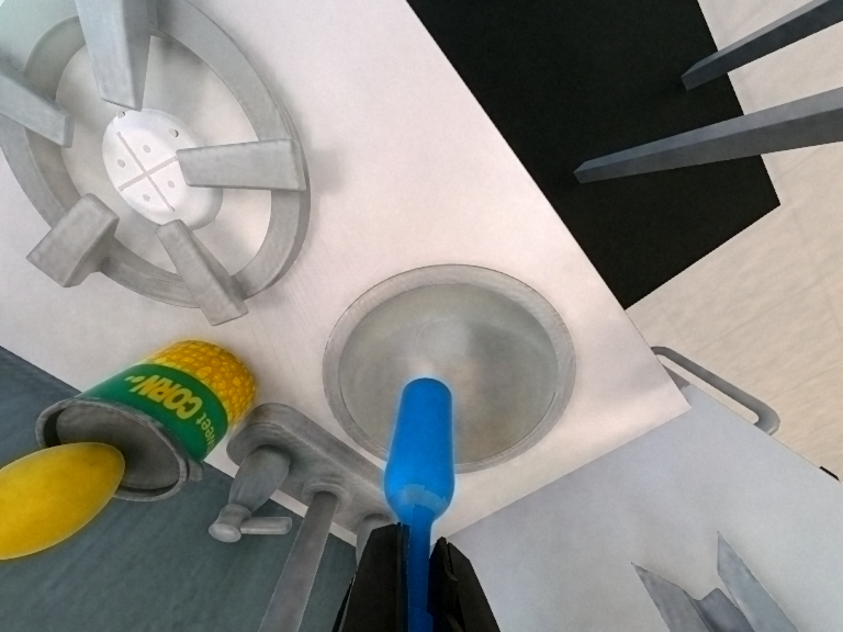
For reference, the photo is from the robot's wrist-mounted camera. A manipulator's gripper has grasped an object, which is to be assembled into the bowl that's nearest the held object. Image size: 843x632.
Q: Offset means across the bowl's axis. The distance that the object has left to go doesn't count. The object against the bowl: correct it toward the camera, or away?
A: away

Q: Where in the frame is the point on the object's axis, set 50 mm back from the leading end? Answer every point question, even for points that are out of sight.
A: (419, 473)

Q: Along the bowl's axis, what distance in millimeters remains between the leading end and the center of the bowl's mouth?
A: 6.7 mm

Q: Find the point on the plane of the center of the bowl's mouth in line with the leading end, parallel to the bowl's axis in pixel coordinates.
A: (427, 388)

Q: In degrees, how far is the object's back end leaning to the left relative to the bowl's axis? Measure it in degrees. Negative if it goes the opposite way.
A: 4

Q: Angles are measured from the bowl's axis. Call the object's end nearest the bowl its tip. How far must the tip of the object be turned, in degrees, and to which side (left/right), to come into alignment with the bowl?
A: 4 degrees, left

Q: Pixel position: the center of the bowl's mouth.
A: (447, 389)

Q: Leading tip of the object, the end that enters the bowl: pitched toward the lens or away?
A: Toward the lens

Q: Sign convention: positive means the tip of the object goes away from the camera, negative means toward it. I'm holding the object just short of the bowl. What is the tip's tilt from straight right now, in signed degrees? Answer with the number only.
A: -3

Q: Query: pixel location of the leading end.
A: (427, 395)

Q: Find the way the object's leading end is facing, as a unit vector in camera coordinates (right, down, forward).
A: [0.08, -0.44, 0.89]

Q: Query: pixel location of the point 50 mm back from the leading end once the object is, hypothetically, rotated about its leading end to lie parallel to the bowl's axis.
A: (427, 469)

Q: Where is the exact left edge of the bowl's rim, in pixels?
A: (340, 394)

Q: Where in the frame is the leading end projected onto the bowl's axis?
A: (448, 396)
